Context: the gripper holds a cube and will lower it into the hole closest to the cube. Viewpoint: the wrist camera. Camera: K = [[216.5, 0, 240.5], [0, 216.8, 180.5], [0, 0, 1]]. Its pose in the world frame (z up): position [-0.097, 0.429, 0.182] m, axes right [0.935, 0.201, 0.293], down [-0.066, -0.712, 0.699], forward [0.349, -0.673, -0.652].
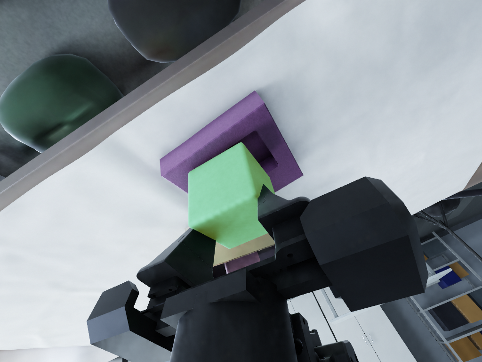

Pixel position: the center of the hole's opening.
[243, 165]
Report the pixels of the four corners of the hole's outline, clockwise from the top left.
[201, 166], [255, 129], [279, 165], [234, 194]
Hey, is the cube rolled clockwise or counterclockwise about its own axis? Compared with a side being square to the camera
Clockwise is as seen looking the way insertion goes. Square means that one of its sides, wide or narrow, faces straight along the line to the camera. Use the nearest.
Counterclockwise
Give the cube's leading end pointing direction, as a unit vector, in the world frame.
[0.13, 0.05, -0.99]
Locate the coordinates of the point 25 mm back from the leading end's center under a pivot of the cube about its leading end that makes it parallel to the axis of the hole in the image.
[238, 192]
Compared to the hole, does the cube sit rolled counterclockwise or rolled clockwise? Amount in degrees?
0.6° counterclockwise
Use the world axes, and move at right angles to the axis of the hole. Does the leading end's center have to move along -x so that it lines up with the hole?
No
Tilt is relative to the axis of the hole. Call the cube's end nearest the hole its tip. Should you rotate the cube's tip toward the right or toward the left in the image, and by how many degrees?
Toward the left, 8.0°
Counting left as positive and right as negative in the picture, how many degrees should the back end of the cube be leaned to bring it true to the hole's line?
-8.0°
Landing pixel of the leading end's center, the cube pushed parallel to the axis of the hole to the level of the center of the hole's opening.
[229, 169]
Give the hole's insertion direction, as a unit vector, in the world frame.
[0.00, 0.00, -1.00]
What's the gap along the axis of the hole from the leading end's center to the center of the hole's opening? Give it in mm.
7.7 mm
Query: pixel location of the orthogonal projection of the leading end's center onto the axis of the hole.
[245, 170]
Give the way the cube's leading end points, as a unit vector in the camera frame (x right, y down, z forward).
[-0.16, -0.74, 0.66]
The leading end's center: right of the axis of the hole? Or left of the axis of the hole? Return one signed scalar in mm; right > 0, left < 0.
-15.1
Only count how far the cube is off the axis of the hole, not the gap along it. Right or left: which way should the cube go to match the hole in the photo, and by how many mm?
Right, 15.1 mm
